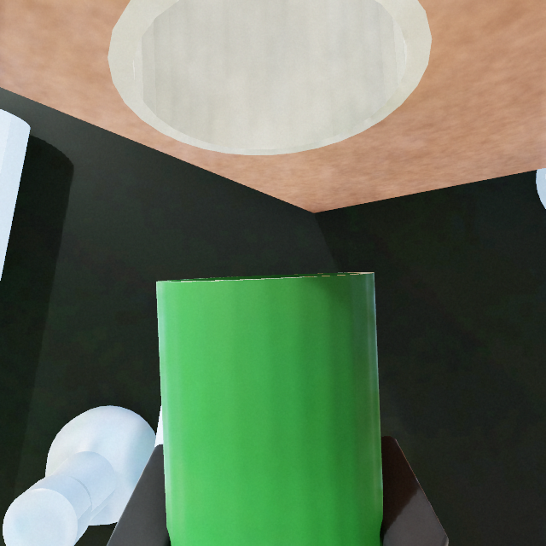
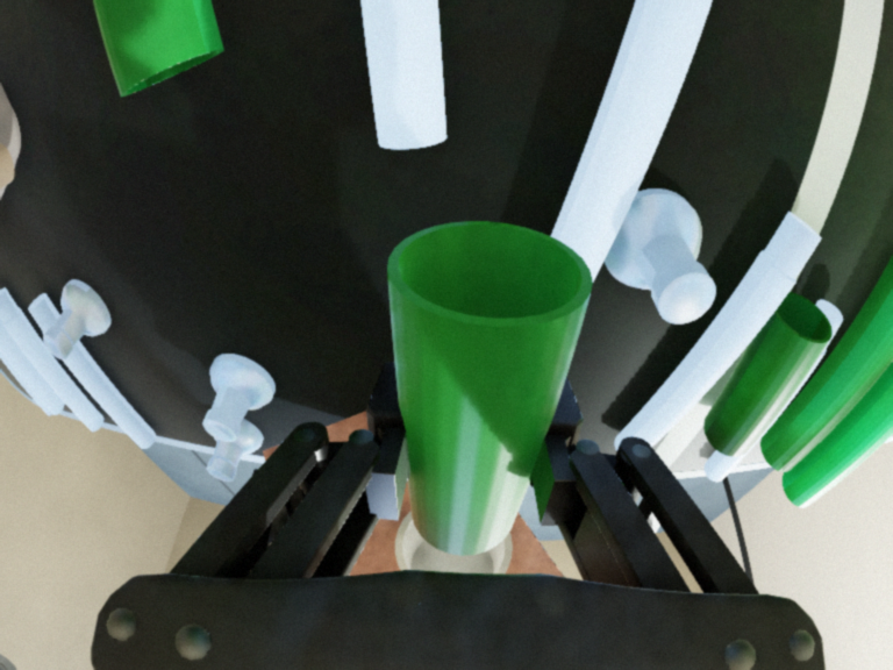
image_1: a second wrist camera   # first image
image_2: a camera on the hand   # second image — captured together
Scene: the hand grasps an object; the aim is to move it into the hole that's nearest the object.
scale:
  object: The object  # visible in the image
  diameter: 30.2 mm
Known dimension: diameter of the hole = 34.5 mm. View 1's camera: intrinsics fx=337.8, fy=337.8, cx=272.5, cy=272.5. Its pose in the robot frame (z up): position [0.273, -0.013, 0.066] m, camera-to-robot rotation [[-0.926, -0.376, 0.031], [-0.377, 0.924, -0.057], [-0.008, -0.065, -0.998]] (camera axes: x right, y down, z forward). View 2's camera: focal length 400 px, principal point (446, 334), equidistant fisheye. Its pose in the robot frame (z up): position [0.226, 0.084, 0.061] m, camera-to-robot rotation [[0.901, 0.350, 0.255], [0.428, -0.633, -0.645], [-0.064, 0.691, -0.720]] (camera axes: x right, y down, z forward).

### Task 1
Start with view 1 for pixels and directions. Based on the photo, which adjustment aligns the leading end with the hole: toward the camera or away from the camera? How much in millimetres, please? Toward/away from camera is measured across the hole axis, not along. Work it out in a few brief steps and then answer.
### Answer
View 1: leading end at (265, 276), hole at (270, 94)
View 2: leading end at (463, 507), hole at (453, 545)
Let g be the gap along the axis, d the offset away from view 1's camera, and s the offset to the right in view 1
s ≈ -2.1 mm
In view 1 it looks 23.4 mm out along the axis: 0.85 g + 0.52 d + 0.01 s = 23.4
In view 2 it looks 11.5 mm out along the axis: 0.28 g + 0.96 d = 11.5
Solving: g = 24.6 mm, d = 4.8 mm
So: toward, 4.8 mm
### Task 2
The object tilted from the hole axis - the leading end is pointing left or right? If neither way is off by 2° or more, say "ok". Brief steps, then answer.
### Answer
Leading end at (265, 276)
30 mm back along its center line: (274, 481)
If it were straight, that would be at (277, 490)
The difference has a component of 2.7 px left
At about 6.98 px/mm, that's 2.7 / 6.98 = 0.4 mm
Its back end leans asin(0.4 / 30) = 1° that way, so its leading end points right
So: ok
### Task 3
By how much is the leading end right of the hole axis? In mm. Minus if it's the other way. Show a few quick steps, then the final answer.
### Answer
Leading end at (265, 276), hole at (270, 94)
Gap along the axis ≈ 24.5 mm
Pushed straight in, it lands at (257, 114)
Its miss has a component of 14.6 px left
Scale that way ≈ 6.98 px/mm
Offset = 14.6 / 6.98 = 2.1 mm
So: -2.1
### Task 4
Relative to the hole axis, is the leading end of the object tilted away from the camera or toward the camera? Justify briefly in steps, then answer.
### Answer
If it were straight, the object would be seen about 87° from end-on
It's seen about 91° from end-on
Its back end leans 91 - 87 = 4° away from the camera, so its leading end points toward the camera
So: toward
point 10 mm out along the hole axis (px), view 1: (274, 166)
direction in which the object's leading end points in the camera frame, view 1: [-0.04, -1.00, -0.01]
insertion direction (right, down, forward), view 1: [-0.05, -1.00, 0.07]
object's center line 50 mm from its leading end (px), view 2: (477, 394)
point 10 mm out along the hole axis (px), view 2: (454, 537)
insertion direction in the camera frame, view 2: [0.00, 0.72, 0.69]
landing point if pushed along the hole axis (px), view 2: (460, 532)
